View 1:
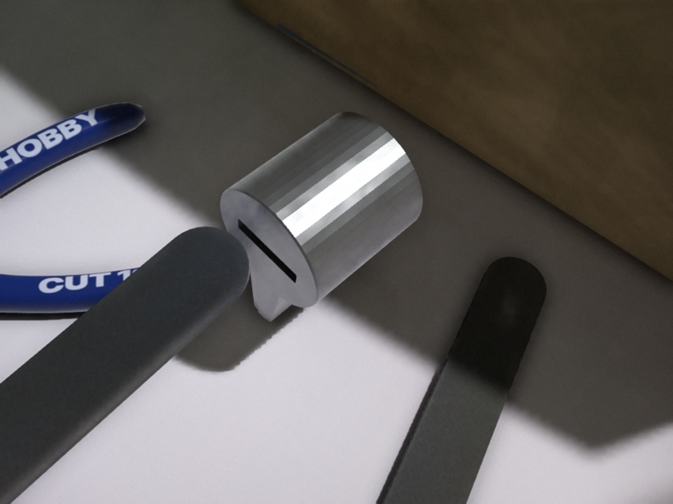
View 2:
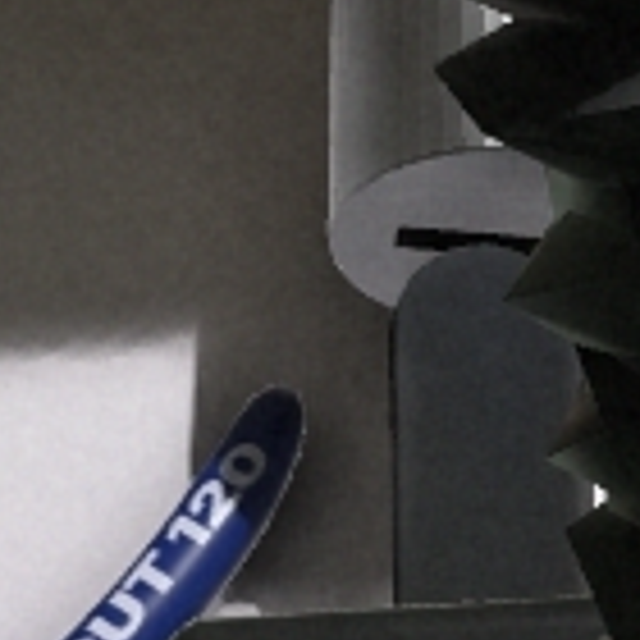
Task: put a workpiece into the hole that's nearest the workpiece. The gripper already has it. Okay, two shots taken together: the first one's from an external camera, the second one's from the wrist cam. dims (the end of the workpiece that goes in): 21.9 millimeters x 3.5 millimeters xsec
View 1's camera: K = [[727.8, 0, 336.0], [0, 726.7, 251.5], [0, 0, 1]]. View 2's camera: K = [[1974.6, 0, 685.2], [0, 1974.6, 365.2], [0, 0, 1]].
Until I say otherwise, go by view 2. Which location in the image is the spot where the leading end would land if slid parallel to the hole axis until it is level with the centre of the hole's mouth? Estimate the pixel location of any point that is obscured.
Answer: [484, 192]

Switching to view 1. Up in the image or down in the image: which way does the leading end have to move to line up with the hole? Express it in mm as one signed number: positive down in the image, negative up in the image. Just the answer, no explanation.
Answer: 6.6

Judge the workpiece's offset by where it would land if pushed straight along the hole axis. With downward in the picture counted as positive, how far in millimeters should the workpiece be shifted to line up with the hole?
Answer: +6.6 mm

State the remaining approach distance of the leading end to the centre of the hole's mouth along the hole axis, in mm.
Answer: 8.0 mm

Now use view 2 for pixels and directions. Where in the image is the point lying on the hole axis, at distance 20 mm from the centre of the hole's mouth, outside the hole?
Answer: [495, 388]

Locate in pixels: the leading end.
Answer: [486, 250]

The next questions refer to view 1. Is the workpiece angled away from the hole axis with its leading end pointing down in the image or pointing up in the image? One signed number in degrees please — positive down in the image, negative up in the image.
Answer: -4.3

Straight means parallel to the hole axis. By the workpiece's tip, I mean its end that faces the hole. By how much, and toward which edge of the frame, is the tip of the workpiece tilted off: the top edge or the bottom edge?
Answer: 4.3° toward the top edge

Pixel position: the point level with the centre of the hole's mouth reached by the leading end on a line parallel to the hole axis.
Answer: [261, 223]

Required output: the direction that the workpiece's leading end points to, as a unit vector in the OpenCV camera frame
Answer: [0.70, -0.65, 0.31]

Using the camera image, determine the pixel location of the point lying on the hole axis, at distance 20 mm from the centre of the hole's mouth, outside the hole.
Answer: [208, 294]

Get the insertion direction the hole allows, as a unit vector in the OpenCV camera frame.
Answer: [0.70, -0.57, 0.43]

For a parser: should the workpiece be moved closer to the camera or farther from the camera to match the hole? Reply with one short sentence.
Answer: It should be moved farther from the camera.

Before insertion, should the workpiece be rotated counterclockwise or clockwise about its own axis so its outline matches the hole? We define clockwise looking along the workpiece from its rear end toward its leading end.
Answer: counterclockwise

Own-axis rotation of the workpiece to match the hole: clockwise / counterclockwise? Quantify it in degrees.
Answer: 2.6° counterclockwise

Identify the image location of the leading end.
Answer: [237, 240]

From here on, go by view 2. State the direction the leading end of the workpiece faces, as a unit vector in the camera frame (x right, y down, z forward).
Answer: [-0.06, -0.93, 0.37]

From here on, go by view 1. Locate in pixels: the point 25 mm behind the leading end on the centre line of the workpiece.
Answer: [161, 307]

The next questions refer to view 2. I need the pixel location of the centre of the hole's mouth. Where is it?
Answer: [490, 244]

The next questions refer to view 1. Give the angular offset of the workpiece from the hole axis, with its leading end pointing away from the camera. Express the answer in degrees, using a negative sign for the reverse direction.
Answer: -6.7

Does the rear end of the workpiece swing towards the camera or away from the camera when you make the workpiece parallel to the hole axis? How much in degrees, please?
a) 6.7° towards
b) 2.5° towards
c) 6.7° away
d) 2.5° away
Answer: a

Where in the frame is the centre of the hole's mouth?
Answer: [266, 250]
